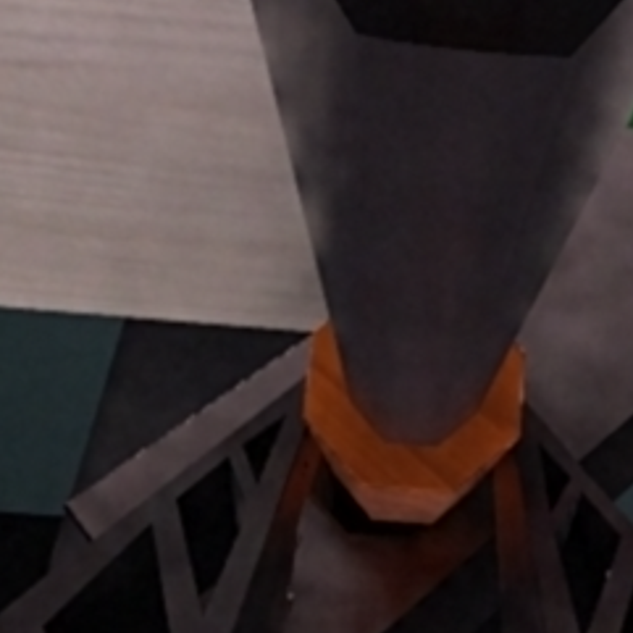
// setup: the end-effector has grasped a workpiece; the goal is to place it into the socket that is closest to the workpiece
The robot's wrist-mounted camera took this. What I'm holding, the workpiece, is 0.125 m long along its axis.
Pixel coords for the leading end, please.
(407, 452)
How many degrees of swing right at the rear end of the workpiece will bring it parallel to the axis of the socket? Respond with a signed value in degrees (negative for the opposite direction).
-1
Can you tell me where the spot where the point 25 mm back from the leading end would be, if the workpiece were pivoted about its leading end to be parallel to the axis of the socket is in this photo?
(396, 337)
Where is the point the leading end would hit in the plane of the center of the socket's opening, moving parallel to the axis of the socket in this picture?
(409, 466)
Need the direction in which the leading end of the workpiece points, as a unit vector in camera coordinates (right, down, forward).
[-0.10, 0.20, 0.97]
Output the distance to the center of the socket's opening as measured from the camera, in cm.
11.0 cm
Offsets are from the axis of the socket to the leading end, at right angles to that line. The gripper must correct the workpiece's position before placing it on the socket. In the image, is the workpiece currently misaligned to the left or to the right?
To the right
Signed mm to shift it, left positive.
3.0 mm
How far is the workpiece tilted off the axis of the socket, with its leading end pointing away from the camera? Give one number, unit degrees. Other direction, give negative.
19
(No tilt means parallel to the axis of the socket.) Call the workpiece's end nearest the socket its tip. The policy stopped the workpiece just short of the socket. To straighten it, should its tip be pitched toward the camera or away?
Its tip should be pitched toward the camera.
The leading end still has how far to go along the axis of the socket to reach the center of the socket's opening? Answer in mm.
4.0 mm
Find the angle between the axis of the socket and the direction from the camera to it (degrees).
26
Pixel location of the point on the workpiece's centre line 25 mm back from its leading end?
(412, 414)
